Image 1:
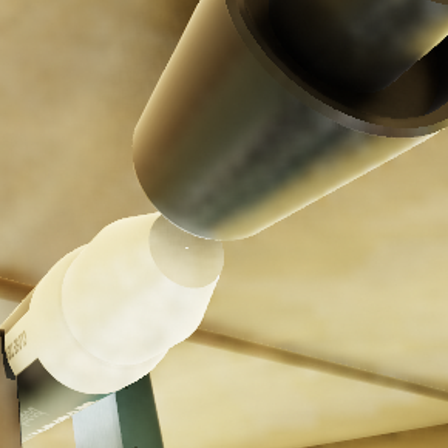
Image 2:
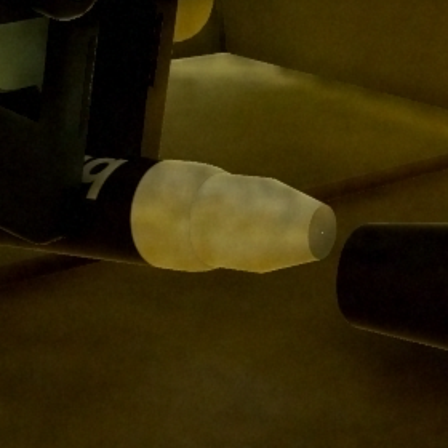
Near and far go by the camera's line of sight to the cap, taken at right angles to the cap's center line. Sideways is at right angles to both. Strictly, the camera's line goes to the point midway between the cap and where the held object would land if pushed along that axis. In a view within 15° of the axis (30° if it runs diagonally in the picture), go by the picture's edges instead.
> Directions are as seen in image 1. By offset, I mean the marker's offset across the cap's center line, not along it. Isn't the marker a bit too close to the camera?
Yes

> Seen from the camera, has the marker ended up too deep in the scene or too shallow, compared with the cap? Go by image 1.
Too shallow

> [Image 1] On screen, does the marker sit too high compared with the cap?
No

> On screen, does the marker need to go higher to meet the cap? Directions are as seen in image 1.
Yes

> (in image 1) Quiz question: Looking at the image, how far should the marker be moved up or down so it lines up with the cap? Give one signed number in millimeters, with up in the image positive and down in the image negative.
+4.3 mm
